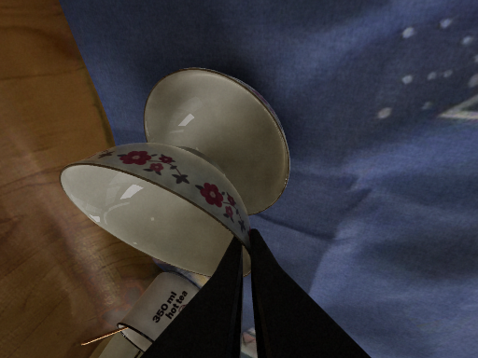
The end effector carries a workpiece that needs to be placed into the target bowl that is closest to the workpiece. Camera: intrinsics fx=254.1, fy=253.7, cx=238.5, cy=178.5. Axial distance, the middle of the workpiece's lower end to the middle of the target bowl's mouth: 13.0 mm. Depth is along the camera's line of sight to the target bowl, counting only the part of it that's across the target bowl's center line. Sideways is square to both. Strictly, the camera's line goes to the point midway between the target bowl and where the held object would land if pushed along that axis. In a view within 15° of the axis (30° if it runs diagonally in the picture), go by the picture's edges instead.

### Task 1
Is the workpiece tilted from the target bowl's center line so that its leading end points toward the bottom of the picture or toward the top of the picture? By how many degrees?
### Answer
up, 12.7°

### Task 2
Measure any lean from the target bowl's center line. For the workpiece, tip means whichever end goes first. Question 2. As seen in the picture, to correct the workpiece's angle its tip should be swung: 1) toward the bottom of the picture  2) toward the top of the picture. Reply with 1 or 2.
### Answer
1

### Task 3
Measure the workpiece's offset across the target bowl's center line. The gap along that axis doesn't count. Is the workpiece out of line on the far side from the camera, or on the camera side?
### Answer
On the far side from the camera, 5.3 mm.

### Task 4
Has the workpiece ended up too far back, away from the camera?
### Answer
Yes

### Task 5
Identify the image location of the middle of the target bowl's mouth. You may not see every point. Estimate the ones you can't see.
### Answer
(209, 154)

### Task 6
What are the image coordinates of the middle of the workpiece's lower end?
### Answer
(193, 172)

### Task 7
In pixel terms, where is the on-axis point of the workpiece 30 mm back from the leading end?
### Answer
(166, 219)

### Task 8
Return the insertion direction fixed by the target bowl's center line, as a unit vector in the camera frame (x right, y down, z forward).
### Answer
[0.42, -0.56, 0.72]

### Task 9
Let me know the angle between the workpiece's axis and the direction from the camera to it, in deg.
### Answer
58.2°

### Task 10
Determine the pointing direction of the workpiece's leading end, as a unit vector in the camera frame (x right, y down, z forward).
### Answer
[0.33, -0.75, 0.57]

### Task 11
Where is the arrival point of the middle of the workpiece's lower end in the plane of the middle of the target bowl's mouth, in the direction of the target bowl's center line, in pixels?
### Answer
(206, 160)

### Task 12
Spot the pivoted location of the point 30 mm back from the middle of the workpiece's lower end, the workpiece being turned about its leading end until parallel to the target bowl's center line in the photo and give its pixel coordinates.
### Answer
(157, 208)

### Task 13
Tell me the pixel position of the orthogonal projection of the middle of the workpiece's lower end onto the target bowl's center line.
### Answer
(197, 166)
